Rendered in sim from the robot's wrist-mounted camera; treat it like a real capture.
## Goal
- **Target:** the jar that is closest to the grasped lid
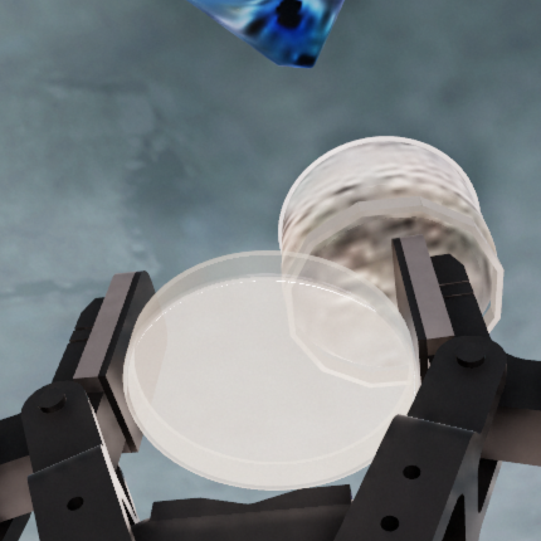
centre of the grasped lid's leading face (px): x=271, y=369
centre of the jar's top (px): x=393, y=304
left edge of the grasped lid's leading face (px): x=133, y=380
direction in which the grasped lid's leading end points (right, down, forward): [0.02, -0.61, 0.79]
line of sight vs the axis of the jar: 35°
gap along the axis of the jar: 26.6 mm
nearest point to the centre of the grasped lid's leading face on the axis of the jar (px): x=408, y=375
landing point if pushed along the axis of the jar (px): x=273, y=298
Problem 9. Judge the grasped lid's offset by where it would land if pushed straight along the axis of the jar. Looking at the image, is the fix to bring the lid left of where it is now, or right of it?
The fix is to bring it right.
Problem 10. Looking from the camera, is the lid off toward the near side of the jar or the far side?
Near side
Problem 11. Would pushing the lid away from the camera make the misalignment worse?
No
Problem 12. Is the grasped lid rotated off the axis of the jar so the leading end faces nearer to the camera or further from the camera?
nearer
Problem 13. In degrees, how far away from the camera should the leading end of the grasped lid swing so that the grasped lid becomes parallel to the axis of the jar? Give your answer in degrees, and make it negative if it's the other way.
3
